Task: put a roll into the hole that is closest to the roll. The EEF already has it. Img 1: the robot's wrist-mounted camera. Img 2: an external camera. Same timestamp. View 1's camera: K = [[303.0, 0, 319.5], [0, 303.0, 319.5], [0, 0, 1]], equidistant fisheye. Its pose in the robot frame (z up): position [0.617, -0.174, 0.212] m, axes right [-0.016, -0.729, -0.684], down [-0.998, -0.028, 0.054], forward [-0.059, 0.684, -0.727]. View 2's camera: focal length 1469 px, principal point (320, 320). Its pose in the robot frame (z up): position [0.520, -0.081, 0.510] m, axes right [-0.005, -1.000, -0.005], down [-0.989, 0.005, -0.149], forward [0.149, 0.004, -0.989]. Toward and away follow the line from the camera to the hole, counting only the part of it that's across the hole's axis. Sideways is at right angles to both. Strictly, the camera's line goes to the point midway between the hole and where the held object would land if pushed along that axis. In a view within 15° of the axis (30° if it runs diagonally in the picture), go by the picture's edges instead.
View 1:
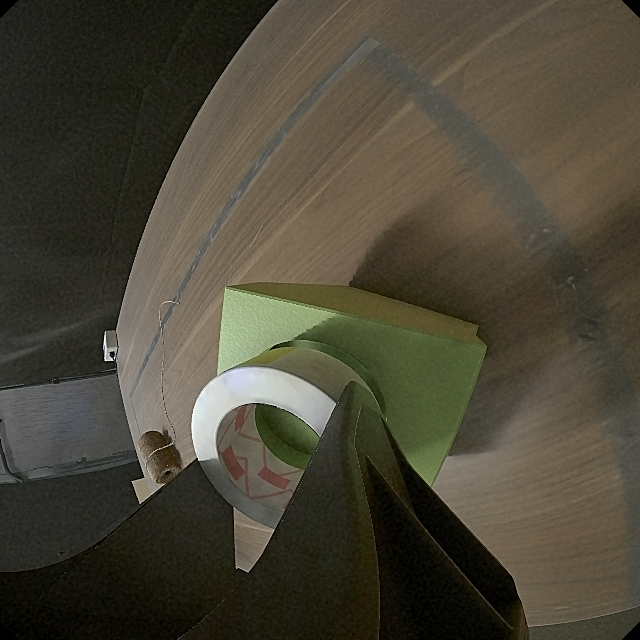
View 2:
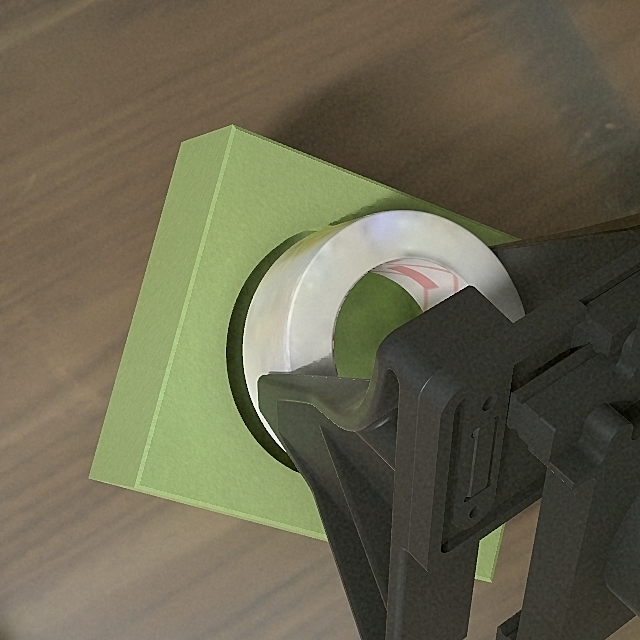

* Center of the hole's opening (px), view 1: (307, 415)
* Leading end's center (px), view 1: (301, 426)
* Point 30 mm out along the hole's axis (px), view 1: (282, 453)
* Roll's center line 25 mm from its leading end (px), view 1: (274, 458)
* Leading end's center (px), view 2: (361, 352)
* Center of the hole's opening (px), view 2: (342, 352)
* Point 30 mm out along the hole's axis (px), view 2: (401, 352)
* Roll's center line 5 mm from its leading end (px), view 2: (370, 351)
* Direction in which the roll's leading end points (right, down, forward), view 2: [-0.42, 0.07, 0.90]
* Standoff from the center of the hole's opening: 10.0 mm
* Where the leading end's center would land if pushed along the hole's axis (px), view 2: (343, 352)
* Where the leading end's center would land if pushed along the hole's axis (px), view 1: (308, 415)
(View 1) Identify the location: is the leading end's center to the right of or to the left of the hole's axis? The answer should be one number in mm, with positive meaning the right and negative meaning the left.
+0.2
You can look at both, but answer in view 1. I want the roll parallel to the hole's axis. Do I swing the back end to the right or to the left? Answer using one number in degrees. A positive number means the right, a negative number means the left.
+4.0
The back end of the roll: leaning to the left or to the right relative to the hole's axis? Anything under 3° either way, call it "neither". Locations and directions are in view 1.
Left
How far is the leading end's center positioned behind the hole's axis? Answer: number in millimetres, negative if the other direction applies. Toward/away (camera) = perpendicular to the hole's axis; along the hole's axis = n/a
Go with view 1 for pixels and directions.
-0.1
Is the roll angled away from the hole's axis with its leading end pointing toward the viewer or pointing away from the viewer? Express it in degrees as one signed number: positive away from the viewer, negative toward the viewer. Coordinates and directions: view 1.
+0.5
